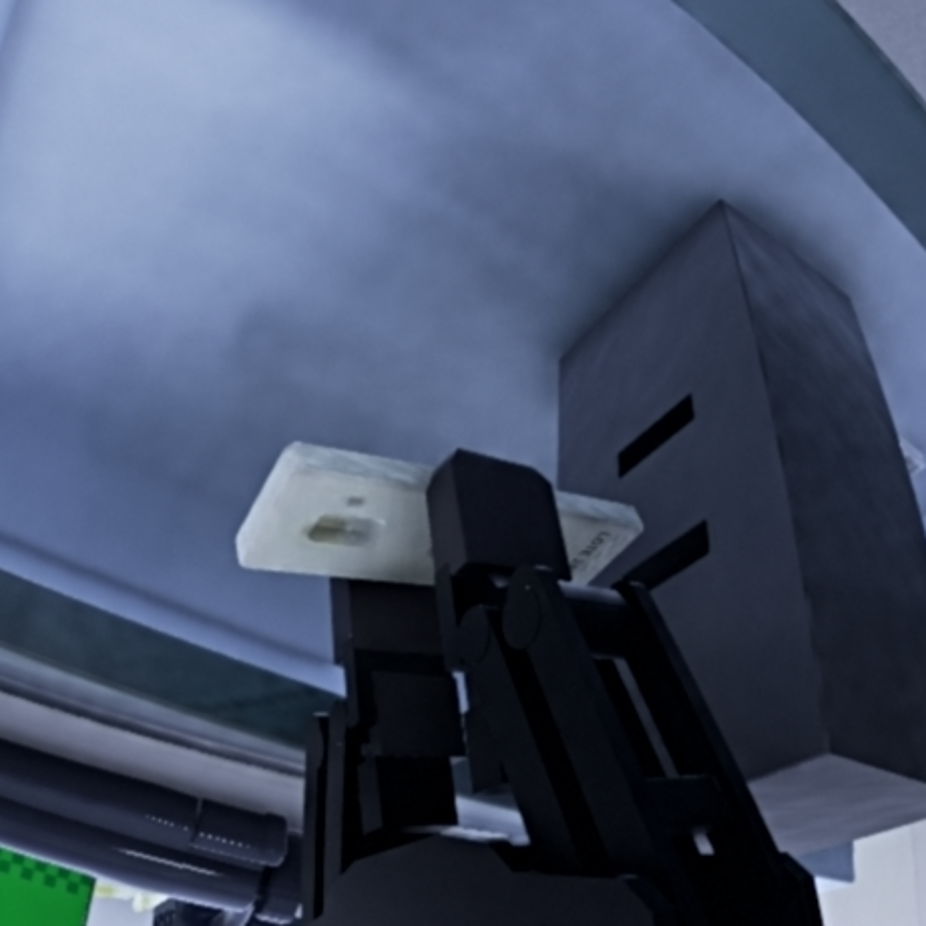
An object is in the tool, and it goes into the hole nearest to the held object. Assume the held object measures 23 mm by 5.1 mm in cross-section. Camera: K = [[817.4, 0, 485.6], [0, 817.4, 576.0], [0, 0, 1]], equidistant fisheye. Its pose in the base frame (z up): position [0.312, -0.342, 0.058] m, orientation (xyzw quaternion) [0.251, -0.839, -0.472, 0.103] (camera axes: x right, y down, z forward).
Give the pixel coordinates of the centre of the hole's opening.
[663, 565]
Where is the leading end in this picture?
[604, 553]
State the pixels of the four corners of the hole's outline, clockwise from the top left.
[621, 575], [706, 517], [710, 552], [622, 608]
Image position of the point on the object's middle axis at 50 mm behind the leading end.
[372, 521]
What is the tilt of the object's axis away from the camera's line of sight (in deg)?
45 degrees
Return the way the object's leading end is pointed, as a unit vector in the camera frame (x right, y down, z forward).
[0.79, 0.08, 0.60]
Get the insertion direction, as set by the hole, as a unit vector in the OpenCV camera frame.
[0.85, 0.32, 0.41]
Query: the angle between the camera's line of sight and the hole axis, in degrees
55 degrees
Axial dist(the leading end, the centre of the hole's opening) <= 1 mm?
No
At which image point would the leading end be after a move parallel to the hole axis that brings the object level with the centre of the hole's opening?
[660, 578]
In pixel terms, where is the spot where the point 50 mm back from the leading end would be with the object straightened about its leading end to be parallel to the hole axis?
[363, 451]
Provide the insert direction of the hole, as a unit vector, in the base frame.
[-1.00, 0.00, 0.00]
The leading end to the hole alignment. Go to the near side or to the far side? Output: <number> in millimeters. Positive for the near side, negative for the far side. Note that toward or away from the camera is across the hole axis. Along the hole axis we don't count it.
-0.9
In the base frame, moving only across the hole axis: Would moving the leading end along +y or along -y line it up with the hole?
-y
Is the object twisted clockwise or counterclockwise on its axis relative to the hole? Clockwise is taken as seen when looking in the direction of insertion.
Counterclockwise
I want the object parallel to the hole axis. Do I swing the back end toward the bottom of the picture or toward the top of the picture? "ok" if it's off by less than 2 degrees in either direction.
Up
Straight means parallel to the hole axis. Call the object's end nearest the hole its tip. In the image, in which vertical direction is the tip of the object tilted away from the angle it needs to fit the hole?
Up
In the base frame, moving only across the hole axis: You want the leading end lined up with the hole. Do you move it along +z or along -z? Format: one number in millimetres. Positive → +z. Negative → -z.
-2.5
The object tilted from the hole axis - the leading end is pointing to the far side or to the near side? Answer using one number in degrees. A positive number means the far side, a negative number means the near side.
15
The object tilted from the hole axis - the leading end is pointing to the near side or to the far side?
Far side
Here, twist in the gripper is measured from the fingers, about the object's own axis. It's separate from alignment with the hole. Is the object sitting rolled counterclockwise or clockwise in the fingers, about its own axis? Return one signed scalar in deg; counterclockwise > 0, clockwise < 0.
10
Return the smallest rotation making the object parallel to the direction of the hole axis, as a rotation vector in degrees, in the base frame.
[0, 18, 4]
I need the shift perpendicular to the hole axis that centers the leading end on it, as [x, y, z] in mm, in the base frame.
[0.0, -1.1, -2.5]
